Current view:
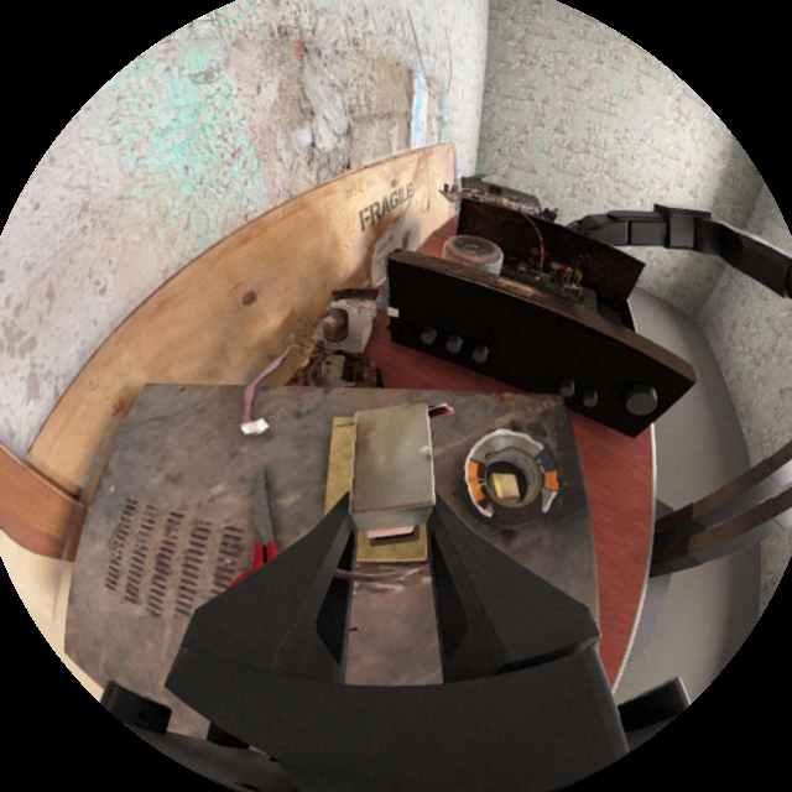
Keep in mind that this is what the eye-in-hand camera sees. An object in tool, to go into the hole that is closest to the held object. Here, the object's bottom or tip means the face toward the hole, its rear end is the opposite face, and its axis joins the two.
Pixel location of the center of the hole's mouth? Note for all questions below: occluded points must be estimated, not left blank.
(394, 506)
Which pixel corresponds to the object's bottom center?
(389, 500)
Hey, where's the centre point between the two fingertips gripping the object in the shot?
(392, 502)
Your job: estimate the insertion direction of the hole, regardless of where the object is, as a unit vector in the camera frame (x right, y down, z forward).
[-0.01, 0.59, 0.81]
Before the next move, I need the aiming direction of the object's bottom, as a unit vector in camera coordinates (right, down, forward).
[0.00, 0.62, 0.79]
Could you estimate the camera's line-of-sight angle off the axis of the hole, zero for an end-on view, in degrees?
15
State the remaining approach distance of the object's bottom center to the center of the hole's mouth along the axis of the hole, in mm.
Can't tell exactly when looking along the axis: about 13 to 31 mm. A look from the side would settle it.
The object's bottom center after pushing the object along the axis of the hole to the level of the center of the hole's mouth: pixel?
(390, 512)
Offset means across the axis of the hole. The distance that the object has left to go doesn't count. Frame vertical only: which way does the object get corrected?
Toward the top
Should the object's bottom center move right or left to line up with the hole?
right
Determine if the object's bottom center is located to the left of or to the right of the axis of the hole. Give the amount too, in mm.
2 mm left
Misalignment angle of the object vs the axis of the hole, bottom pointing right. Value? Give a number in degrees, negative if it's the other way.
1
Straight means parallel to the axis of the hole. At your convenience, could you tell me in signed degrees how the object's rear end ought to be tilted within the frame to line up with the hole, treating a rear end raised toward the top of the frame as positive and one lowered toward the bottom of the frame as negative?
-2°
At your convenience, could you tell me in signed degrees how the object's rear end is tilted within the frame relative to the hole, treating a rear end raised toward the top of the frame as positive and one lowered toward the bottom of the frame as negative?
+2°
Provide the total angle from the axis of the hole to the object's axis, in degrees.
2
